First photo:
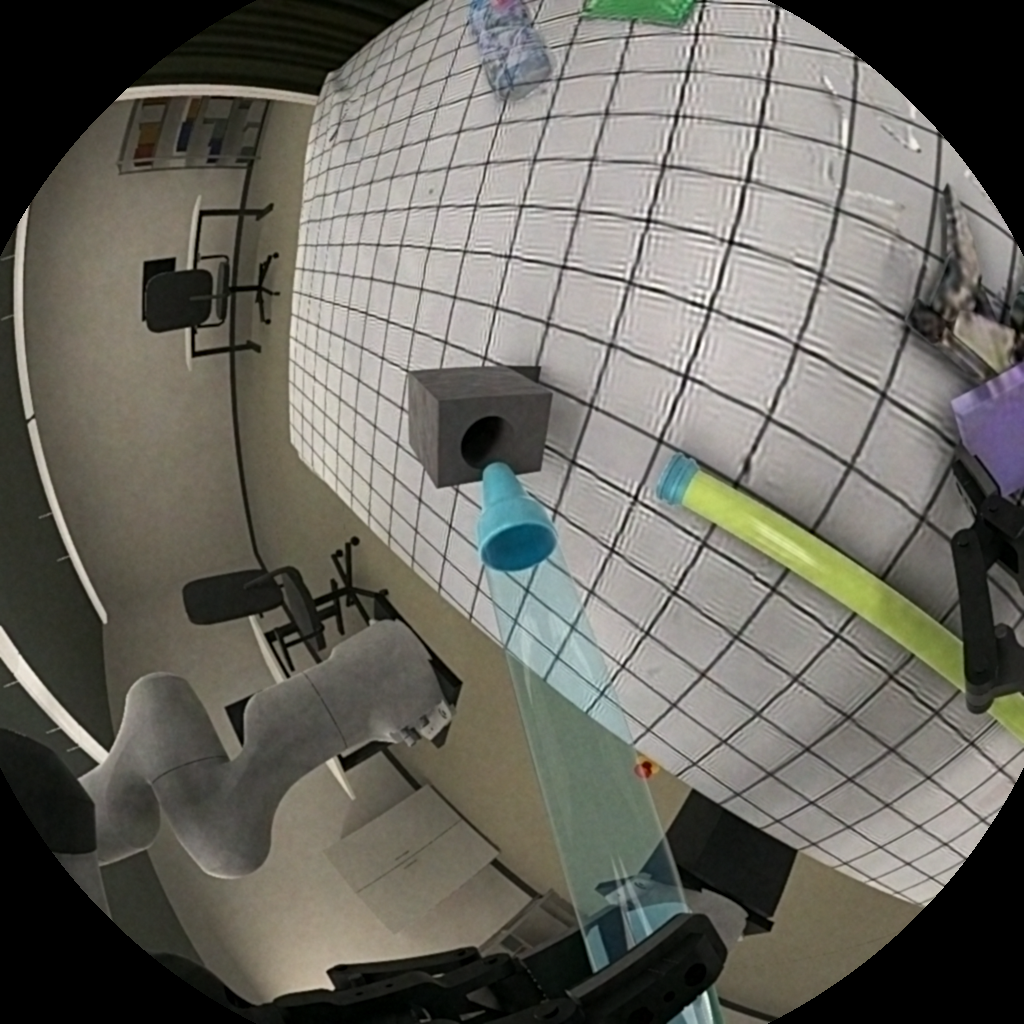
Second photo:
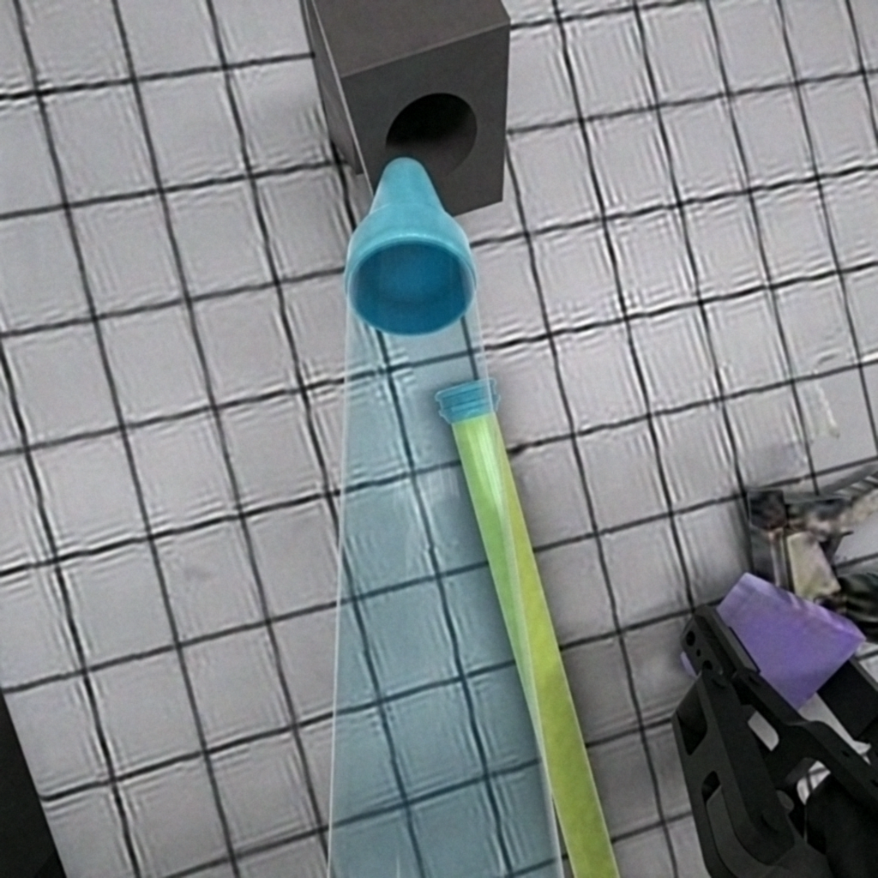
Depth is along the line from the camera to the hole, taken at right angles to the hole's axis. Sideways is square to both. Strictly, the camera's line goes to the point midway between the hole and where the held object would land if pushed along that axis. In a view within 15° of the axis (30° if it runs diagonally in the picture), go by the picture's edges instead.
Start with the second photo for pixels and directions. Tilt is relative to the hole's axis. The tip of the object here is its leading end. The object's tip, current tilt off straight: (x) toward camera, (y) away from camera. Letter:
y

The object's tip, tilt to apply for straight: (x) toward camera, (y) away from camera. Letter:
x

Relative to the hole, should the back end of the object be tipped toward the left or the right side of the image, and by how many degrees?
Toward the right side, 9 degrees

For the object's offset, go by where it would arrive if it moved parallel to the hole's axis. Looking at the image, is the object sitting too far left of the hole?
Yes

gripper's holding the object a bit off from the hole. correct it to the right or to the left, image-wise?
to the right

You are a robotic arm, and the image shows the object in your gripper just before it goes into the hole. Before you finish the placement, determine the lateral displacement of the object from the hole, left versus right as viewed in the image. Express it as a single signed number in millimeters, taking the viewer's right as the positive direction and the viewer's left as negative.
-10.7 mm
